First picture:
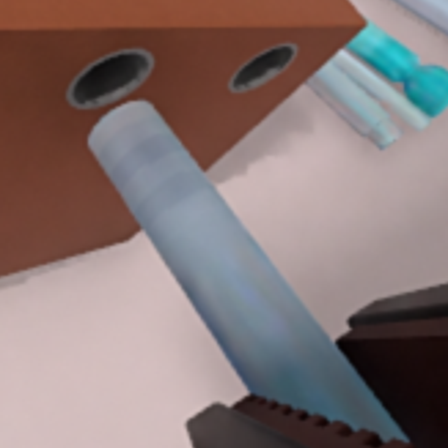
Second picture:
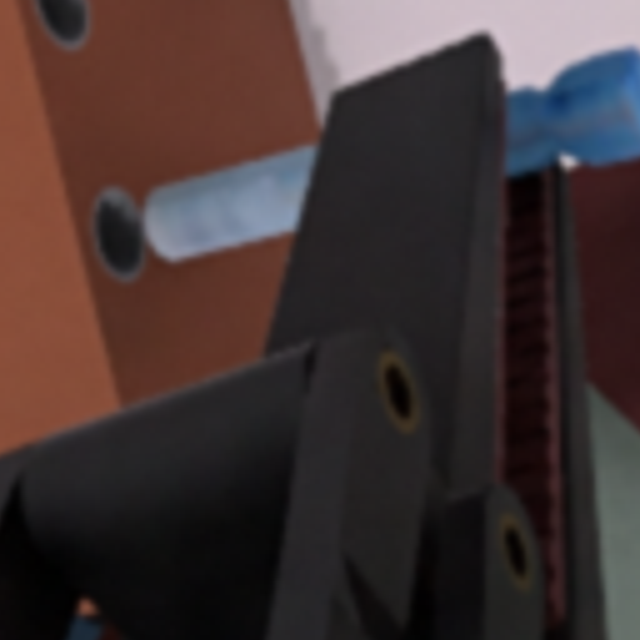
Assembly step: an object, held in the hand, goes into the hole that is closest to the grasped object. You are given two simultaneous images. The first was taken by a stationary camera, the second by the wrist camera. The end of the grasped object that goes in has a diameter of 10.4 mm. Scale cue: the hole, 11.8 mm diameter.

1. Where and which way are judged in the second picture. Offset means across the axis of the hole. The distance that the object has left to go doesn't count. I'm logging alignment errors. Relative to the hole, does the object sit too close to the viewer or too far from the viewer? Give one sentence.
It sits too far from the viewer.

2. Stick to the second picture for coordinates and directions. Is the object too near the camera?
No

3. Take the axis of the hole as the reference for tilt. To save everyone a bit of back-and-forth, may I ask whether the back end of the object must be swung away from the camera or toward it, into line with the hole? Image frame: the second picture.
Away
